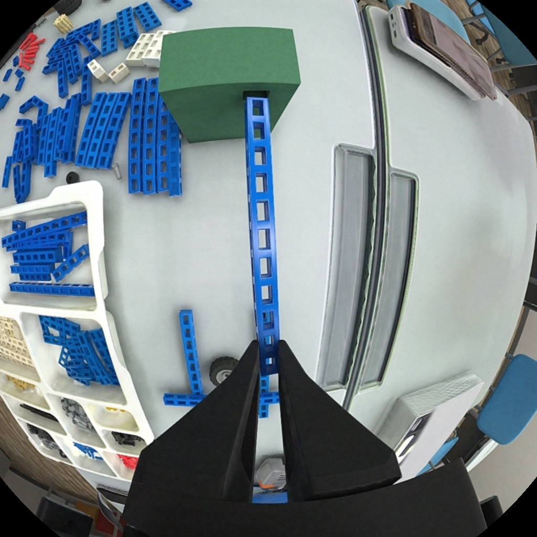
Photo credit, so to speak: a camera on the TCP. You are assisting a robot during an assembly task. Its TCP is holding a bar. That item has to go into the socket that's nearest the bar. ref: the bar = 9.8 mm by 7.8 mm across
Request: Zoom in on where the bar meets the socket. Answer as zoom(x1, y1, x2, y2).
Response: zoom(200, 70, 310, 180)
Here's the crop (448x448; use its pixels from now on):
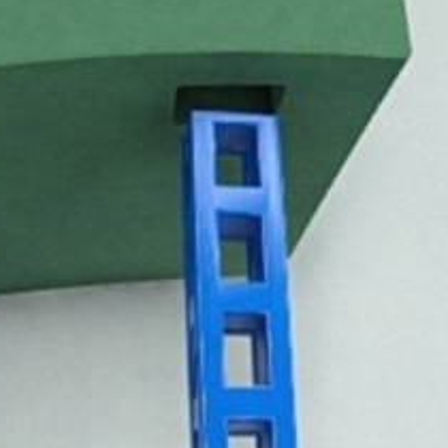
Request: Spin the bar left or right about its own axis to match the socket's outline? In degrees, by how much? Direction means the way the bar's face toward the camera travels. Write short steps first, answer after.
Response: Across its leading end, its midline runs from (184, 125) to (271, 130)
Matched to the socket, that would run from (184, 127) to (272, 128)
So it's rolled about 4° right
Answer: Left, 4°
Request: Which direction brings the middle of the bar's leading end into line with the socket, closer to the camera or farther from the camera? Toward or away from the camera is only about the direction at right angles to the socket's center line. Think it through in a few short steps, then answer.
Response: Leading end at (228, 127), socket at (227, 104)
Gap along the axis ≈ 3.9 mm
Pushed straight in, it lands at (226, 99)
Its miss has a component of 5.3 px closer to the camera
Scale that way ≈ 3.8 px/mm
Offset = 5.3 / 3.8 = 1.4 mm
Answer: Farther
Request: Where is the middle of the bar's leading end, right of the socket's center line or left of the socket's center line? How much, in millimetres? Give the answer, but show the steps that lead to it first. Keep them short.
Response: Leading end at (228, 127), socket at (227, 104)
Gap along the axis ≈ 3.9 mm
Pushed straight in, it lands at (226, 99)
Its miss has a component of 0.6 px left
Scale that way ≈ 8.92 px/mm
Offset = 0.6 / 8.92 = 0.1 mm
Answer: Left, 0.1 mm
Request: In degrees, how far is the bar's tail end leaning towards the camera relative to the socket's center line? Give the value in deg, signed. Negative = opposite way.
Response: 5
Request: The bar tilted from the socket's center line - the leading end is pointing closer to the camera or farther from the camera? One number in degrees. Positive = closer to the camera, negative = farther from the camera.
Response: -5
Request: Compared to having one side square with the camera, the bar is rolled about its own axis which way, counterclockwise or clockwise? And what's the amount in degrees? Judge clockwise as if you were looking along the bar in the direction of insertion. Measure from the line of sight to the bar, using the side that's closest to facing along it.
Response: Clockwise, 12°
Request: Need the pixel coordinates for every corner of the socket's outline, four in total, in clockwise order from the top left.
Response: (176, 86), (287, 85), (273, 123), (171, 124)
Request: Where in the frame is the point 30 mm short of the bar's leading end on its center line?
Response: (239, 368)
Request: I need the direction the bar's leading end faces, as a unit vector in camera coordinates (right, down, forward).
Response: [-0.05, -0.98, -0.17]
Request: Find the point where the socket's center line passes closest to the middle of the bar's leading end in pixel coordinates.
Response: (229, 132)
